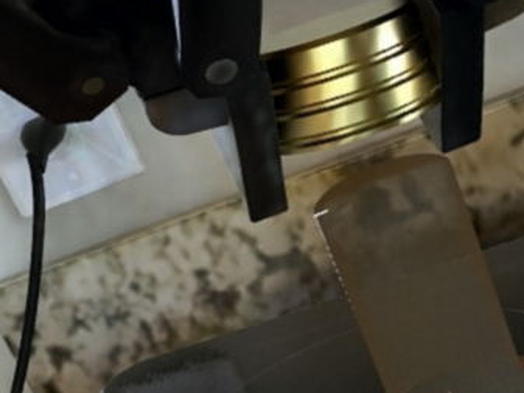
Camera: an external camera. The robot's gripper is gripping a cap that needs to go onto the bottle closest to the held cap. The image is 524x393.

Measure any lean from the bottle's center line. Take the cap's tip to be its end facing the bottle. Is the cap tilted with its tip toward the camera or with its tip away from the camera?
It's tilted 6.5° with its tip toward the camera.
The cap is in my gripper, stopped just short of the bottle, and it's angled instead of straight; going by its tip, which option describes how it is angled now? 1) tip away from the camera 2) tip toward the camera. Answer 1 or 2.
2
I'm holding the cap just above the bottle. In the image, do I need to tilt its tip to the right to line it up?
Yes
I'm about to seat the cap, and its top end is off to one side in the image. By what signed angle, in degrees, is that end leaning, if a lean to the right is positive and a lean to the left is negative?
3.1°
